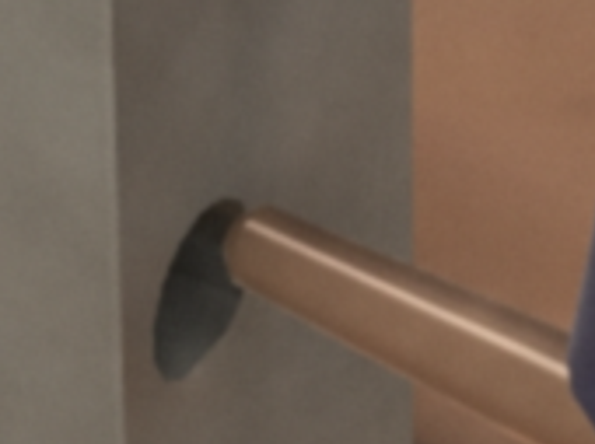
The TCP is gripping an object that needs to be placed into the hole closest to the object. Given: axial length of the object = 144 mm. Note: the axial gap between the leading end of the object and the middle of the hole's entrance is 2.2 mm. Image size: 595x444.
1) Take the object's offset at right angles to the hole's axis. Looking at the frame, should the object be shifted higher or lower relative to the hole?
Lower
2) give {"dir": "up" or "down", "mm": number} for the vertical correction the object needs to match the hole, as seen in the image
{"dir": "down", "mm": 4.0}
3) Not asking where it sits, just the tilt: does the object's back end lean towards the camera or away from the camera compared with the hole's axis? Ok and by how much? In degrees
Away, 6°
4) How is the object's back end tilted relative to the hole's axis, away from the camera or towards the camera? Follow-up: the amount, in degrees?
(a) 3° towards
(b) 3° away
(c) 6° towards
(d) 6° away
d
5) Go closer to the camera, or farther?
Farther.
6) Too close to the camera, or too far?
Too close.
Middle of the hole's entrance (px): (203, 288)
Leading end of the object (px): (232, 234)
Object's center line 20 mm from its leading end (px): (498, 363)
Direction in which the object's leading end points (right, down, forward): [-0.86, -0.42, 0.30]
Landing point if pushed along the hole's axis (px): (204, 224)
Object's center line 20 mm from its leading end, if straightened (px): (499, 333)
